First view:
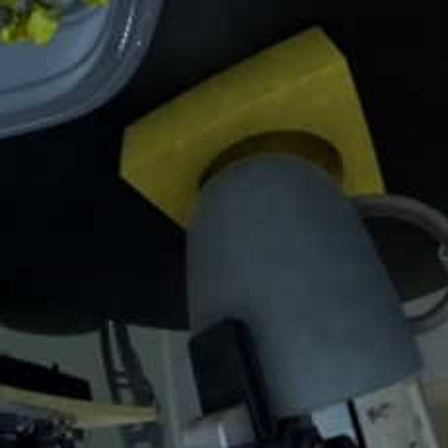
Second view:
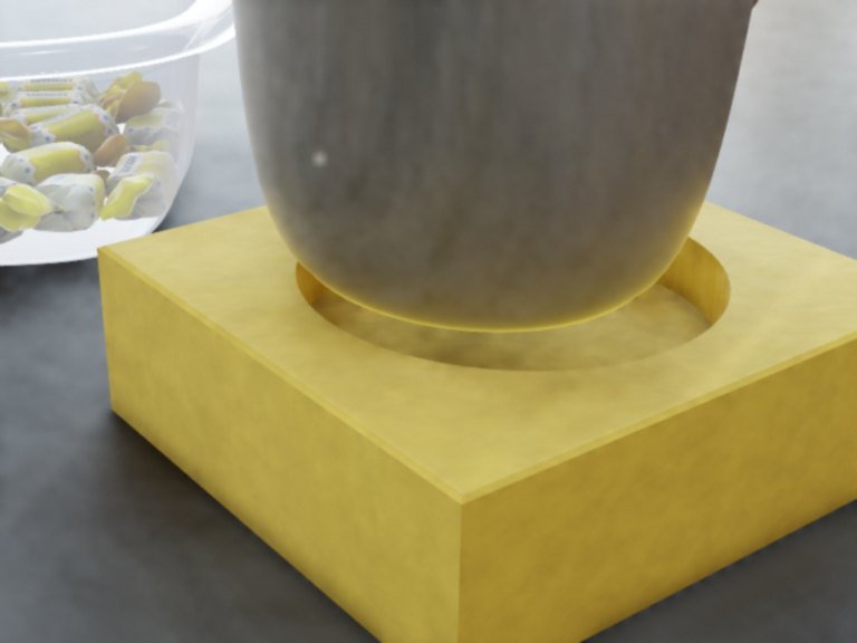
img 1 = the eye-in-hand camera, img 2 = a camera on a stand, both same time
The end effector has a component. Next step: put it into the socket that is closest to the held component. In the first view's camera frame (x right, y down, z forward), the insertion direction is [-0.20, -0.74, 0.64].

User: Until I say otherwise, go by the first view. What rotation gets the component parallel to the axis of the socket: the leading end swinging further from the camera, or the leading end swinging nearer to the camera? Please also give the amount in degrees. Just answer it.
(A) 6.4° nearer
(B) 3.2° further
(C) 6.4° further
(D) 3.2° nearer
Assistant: B
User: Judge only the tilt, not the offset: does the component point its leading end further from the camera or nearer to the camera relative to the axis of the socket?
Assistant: nearer
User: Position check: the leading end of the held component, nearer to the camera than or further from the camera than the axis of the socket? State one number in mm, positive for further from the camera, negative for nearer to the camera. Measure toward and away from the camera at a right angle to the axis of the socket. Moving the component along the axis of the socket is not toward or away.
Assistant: -2
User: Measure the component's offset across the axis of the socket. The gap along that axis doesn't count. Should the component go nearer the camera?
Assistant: No
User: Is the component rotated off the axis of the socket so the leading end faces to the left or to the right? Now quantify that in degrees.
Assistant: left, 0.6°
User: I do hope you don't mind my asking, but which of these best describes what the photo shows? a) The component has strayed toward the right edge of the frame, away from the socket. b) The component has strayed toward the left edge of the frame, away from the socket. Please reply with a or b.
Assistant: b
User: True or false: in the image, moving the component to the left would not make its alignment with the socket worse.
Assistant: False
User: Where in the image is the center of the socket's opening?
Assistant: (273, 189)
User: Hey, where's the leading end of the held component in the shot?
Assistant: (261, 196)
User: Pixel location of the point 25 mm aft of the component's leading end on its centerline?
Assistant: (272, 238)
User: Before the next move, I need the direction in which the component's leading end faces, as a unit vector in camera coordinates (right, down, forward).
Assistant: [-0.22, -0.77, 0.60]
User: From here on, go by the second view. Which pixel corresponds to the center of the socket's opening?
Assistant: (511, 269)
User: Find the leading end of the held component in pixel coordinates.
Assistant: (474, 250)
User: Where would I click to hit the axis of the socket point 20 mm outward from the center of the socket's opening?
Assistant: (515, 167)
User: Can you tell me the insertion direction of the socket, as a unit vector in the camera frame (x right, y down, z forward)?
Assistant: [-0.01, 0.90, 0.44]
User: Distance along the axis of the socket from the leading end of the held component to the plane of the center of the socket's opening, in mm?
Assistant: 4 mm
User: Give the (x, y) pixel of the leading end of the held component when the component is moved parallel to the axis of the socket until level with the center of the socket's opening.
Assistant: (473, 271)
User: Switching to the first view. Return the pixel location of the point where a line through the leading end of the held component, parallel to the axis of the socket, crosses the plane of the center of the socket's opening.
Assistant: (259, 190)
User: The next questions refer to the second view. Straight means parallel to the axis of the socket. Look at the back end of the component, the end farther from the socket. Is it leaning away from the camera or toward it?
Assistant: Toward it
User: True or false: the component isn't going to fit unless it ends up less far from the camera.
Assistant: False
